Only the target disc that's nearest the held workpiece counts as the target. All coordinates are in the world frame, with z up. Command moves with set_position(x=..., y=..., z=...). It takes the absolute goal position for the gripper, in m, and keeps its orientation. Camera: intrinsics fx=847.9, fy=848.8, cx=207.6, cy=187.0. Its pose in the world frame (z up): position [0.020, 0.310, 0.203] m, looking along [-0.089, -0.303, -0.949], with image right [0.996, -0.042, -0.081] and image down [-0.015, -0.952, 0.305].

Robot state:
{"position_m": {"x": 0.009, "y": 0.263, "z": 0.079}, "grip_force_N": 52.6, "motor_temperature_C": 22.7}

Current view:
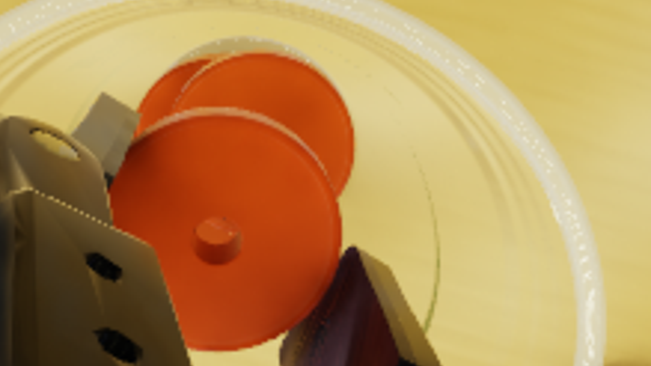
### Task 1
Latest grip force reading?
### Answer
52.6 N

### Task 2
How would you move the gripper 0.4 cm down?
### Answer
set_position(x=0.009, y=0.263, z=0.075)

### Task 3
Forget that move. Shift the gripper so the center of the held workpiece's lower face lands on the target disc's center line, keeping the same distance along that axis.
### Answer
set_position(x=0.015, y=0.265, z=0.079)
